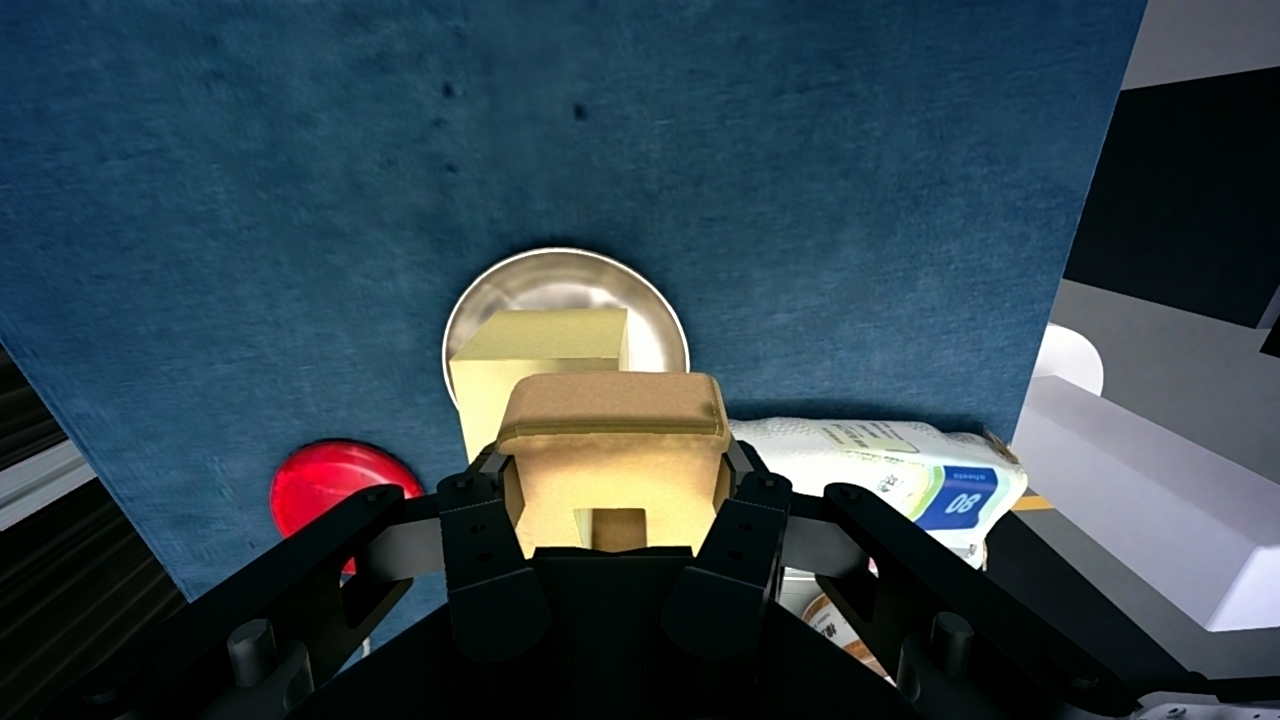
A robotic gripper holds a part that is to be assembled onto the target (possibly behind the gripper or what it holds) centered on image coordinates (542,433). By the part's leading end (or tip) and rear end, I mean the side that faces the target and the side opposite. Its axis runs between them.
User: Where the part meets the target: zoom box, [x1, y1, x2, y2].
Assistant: [370, 100, 990, 720]
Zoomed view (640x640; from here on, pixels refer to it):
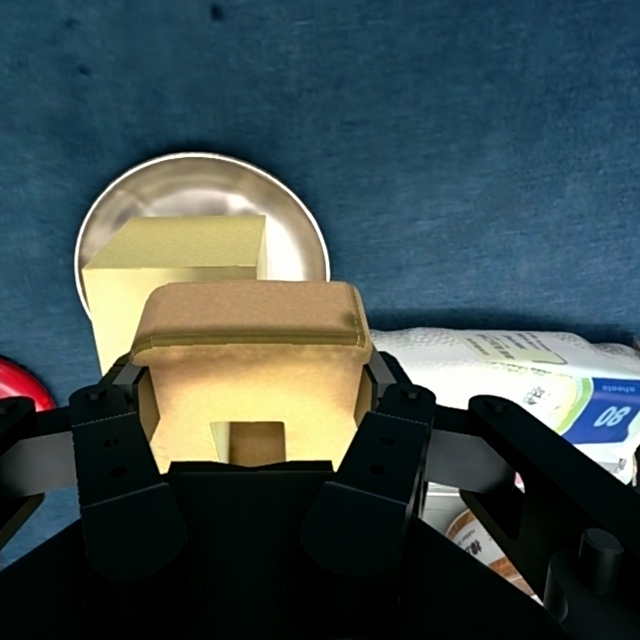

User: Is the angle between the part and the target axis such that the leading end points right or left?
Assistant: left

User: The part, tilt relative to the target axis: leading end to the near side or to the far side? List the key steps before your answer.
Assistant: Leading end at [254, 383]
30 mm back along its center line: [252, 454]
If it were straight, that would be at [252, 440]
The difference has a component of 14.9 px to the far side
At about 2.27 px/mm, that's 14.9 / 2.27 = 6.6 mm
Its rear end leans asin(6.6 / 30) = 13° that way, so its leading end points to the near side
Answer: near side

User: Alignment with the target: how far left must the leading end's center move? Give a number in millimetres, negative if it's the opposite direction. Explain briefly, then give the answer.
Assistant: Leading end at [254, 383], target at [177, 343]
Gap along the axis ≈ 20.1 mm
Pushed straight on, it lands at [256, 354]
Its miss has a component of 78.9 px right
Scale that way ≈ 2.33 px/mm
Offset = 78.9 / 2.33 = 33.9 mm
Answer: 33.9

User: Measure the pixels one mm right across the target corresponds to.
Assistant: 2.4
